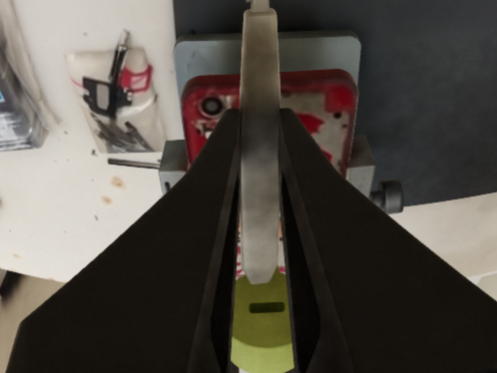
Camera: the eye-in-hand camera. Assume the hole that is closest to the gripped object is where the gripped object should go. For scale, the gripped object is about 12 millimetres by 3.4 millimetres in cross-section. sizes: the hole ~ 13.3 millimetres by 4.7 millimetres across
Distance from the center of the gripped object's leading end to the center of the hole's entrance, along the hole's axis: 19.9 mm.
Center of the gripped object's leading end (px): [259, 280]
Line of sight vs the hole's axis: 29°
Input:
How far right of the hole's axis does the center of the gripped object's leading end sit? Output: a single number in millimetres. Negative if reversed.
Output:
-2.6
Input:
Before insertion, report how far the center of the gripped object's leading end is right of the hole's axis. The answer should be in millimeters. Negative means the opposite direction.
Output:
-2.6
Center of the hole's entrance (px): [267, 307]
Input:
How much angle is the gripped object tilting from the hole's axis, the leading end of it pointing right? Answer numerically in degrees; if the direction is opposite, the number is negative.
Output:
0
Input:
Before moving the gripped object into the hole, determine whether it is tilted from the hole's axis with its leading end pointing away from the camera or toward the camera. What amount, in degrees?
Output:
Toward, 1°
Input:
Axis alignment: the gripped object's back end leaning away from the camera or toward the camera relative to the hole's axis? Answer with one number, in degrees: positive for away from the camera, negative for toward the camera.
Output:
1
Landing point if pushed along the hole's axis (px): [259, 307]
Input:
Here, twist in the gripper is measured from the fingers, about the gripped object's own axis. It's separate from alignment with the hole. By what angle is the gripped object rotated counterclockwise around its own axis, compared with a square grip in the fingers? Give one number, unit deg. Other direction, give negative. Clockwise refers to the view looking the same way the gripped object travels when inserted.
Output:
8
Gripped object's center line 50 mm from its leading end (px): [259, 181]
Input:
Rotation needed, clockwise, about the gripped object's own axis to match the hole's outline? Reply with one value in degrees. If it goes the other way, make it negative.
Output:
7
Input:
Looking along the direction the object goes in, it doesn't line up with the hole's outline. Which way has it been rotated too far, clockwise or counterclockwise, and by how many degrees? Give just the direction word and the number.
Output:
counterclockwise 7
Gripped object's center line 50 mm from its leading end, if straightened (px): [258, 183]
